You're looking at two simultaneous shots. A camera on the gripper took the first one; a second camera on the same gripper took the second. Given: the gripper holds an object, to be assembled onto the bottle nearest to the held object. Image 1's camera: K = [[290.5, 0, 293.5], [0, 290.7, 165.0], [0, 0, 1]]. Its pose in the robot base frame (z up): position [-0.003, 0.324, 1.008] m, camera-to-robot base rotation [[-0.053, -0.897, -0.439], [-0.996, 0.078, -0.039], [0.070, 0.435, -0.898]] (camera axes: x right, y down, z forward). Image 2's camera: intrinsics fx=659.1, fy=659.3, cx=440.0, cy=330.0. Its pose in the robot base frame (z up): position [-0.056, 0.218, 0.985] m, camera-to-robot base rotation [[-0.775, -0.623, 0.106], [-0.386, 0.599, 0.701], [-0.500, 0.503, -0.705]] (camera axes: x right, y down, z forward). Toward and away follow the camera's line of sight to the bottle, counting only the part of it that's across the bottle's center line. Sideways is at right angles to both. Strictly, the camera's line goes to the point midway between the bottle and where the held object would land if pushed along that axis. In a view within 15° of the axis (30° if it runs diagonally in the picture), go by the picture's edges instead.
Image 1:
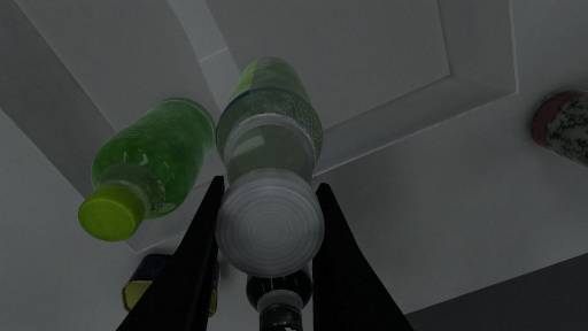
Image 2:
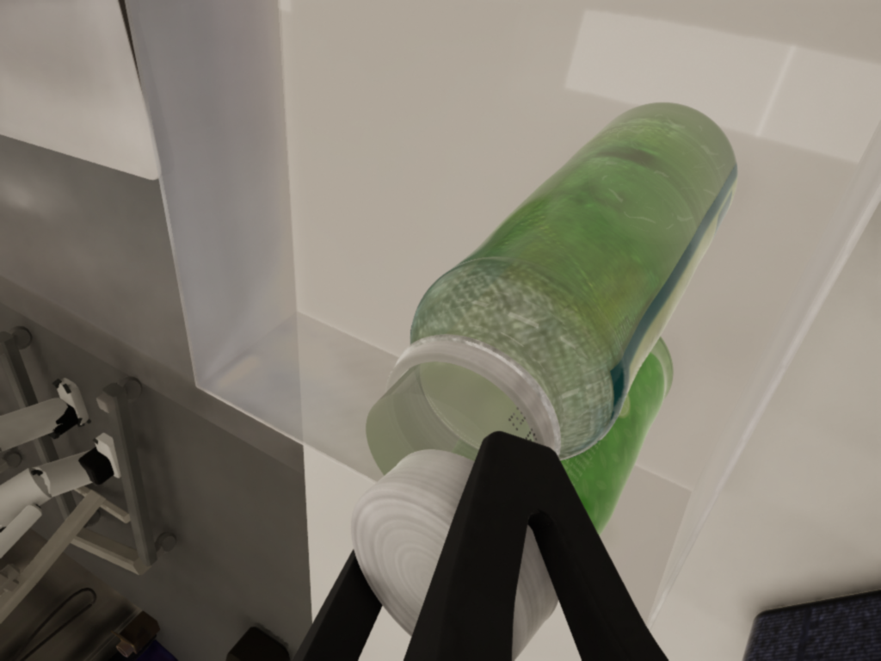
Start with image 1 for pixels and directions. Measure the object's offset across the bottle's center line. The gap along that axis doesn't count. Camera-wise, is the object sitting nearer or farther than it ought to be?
farther

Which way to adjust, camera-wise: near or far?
Near.

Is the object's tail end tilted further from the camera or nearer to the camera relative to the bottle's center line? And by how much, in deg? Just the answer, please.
9° nearer

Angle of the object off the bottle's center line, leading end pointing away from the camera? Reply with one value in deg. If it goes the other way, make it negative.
9

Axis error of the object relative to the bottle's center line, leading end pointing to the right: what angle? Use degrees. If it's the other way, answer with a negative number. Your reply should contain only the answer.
-1

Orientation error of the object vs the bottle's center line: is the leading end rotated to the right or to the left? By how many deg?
1° left
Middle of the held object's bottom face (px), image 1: [270, 216]
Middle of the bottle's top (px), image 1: [270, 174]
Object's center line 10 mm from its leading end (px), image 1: [270, 228]
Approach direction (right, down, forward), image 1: [-0.07, -0.44, 0.90]
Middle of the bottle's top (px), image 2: [435, 462]
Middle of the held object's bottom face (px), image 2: [468, 539]
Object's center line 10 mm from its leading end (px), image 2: [437, 572]
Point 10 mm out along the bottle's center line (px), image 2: [408, 496]
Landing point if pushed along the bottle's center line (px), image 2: [487, 511]
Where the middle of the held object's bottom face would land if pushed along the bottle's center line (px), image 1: [270, 204]

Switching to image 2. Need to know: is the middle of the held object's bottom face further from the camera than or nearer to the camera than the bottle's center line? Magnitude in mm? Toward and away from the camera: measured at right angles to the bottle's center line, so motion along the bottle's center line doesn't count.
2.4 mm further

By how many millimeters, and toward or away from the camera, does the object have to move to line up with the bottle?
2.4 mm toward the camera.

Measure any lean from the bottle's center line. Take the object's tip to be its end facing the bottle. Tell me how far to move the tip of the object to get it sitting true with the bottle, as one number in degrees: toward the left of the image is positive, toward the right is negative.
9°

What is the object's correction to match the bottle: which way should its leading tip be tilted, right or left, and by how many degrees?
Left, 9 degrees
